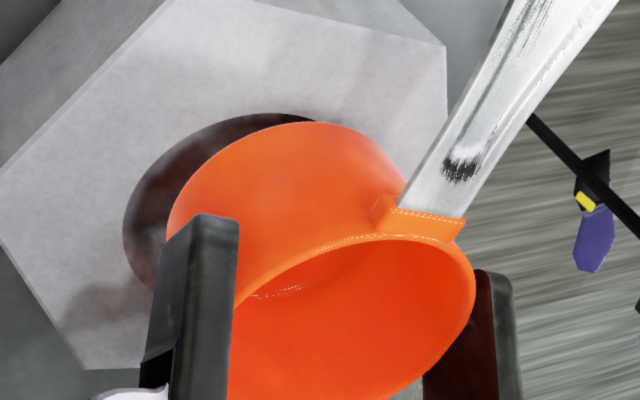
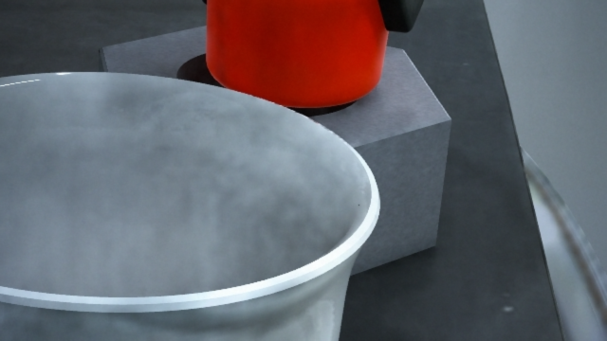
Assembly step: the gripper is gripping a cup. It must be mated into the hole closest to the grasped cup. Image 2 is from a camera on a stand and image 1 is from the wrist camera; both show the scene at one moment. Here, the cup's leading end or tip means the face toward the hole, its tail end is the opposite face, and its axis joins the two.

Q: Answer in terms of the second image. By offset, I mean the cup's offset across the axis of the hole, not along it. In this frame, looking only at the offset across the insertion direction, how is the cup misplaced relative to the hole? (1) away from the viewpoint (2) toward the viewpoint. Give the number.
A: 1
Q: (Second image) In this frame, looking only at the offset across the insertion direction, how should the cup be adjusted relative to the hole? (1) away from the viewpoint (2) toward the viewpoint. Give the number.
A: 2
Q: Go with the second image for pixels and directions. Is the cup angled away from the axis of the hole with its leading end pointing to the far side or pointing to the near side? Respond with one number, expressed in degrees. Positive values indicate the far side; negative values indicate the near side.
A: 3
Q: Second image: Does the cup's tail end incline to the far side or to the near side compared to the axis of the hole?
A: Near side
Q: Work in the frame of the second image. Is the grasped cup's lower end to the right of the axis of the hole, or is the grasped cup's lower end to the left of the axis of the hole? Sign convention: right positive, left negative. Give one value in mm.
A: 6.4
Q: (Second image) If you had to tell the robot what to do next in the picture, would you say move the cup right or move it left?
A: I'd say move it left.
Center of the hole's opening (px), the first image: [251, 222]
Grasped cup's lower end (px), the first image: [283, 214]
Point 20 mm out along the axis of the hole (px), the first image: [278, 286]
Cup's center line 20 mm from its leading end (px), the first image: [314, 282]
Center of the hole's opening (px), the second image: [270, 80]
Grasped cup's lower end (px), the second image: [293, 73]
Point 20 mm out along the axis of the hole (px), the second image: [275, 15]
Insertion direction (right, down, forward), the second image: [-0.08, 0.91, 0.42]
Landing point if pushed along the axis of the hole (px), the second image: [292, 79]
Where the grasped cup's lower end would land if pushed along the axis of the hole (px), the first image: [280, 209]
